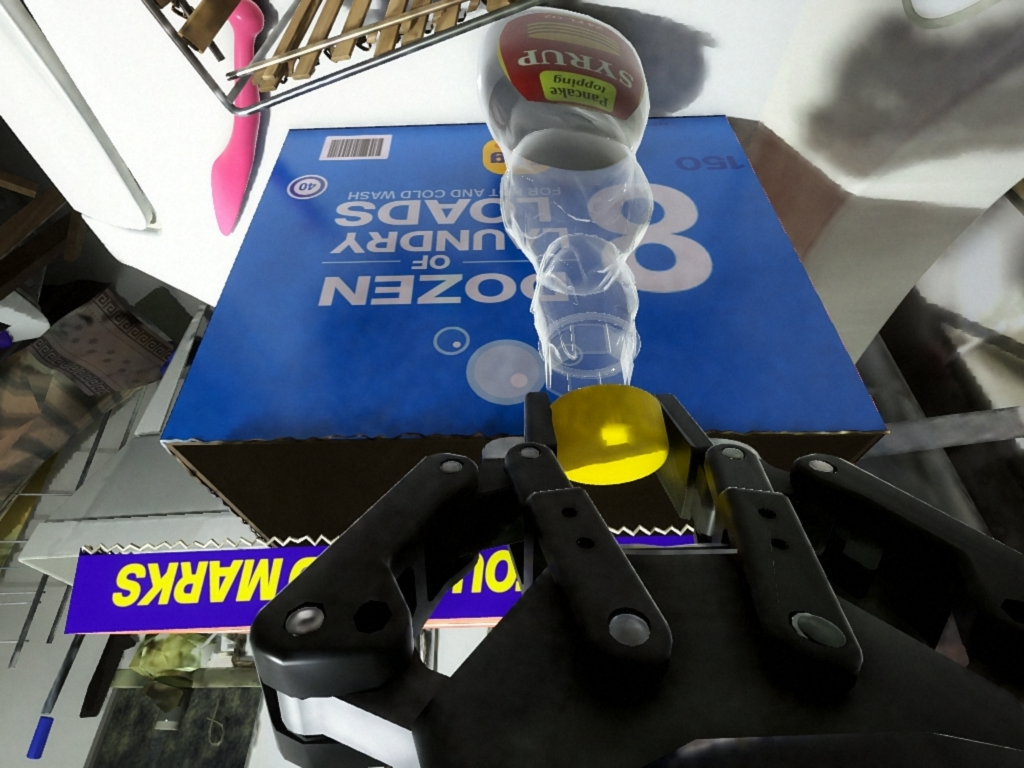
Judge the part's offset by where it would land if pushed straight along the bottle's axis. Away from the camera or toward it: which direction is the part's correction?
Away from the camera.
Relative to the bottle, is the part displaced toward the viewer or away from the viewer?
Toward the viewer
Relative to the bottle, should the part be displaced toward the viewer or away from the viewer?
Away from the viewer
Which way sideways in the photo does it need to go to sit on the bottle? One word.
left
